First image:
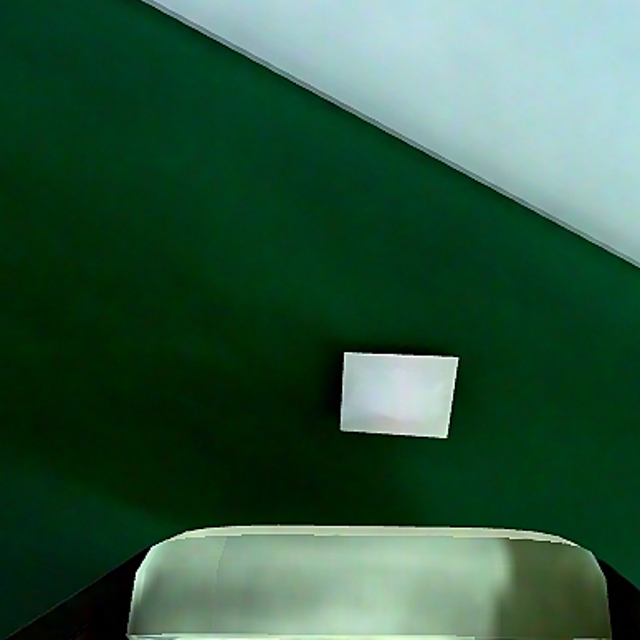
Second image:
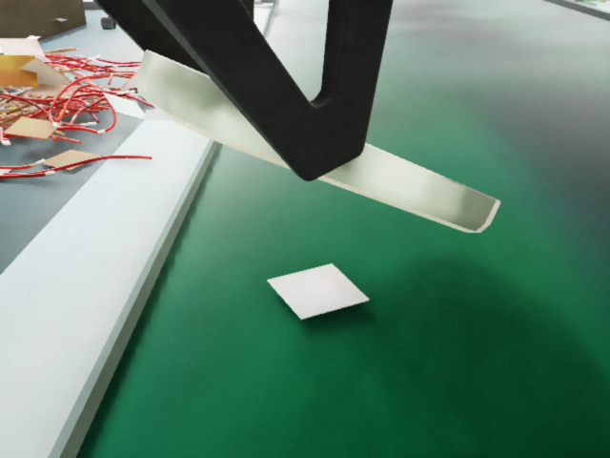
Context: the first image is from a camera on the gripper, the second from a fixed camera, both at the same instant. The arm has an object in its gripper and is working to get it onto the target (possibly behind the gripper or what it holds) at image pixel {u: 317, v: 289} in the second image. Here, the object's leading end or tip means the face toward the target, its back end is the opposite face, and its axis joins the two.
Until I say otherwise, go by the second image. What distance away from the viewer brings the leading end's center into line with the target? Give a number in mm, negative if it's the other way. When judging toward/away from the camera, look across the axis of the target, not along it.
1.4
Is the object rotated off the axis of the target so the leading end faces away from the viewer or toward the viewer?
toward
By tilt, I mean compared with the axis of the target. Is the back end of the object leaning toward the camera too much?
No
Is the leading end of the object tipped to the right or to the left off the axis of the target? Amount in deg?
left, 23°
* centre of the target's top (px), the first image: (396, 396)
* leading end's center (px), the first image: (372, 567)
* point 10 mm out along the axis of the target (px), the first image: (393, 433)
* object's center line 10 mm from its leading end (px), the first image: (371, 637)
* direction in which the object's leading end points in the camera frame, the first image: [0.01, -0.88, 0.47]
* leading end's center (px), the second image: (318, 169)
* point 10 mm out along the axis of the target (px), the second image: (317, 260)
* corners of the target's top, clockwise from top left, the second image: (267, 279), (332, 262), (369, 299), (299, 320)
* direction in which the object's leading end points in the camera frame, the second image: [-0.39, 0.91, 0.18]
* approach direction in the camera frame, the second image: [0.01, 0.89, 0.46]
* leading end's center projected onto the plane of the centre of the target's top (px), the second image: (318, 291)
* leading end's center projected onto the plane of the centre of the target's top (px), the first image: (389, 395)
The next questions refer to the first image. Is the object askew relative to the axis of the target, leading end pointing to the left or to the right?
left
